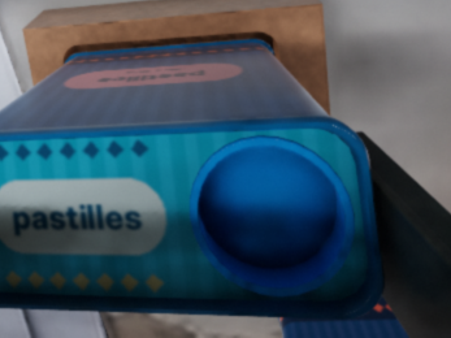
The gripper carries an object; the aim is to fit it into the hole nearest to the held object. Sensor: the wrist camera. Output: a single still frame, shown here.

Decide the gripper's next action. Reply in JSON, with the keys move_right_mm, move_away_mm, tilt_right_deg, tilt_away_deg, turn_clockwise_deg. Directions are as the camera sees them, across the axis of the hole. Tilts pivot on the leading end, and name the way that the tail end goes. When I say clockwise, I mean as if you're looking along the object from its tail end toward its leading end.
{"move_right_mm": 0.2, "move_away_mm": 0.9, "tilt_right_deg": 1, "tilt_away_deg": 12, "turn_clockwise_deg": 0}
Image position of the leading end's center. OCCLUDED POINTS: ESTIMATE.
[167, 88]
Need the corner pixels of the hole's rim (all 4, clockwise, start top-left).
[60, 46], [277, 30], [285, 123], [75, 129]
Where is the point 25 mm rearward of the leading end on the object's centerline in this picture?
[163, 108]
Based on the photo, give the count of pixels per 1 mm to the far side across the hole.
2.3
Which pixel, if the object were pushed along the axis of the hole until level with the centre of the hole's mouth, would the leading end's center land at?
[168, 81]
